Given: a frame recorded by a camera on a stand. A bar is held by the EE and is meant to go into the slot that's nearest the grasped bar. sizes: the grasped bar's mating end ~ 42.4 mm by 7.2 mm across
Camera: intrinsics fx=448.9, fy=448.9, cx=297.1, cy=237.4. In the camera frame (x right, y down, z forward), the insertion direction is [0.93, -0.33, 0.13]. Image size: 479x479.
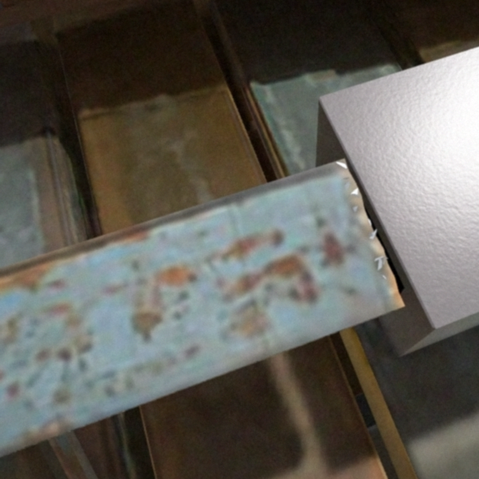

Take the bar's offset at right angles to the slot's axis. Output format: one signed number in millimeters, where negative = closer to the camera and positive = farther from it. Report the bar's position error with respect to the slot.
-14.9
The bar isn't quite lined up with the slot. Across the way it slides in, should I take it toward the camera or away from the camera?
away
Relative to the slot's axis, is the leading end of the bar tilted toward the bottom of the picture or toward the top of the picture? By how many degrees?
down, 1 degree
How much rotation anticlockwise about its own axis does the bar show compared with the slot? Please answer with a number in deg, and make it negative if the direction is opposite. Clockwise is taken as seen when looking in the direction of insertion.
-8
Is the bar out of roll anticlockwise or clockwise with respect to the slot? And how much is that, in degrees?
clockwise, 8 degrees
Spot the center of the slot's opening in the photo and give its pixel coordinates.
(369, 226)
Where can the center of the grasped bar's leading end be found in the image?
(374, 231)
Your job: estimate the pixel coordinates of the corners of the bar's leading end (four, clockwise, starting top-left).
(346, 156), (409, 304), (402, 308), (343, 167)
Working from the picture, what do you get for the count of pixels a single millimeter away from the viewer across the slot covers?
1.0
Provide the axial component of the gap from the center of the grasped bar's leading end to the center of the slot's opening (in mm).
3.8 mm
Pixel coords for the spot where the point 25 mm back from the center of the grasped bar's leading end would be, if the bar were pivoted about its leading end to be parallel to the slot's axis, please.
(286, 263)
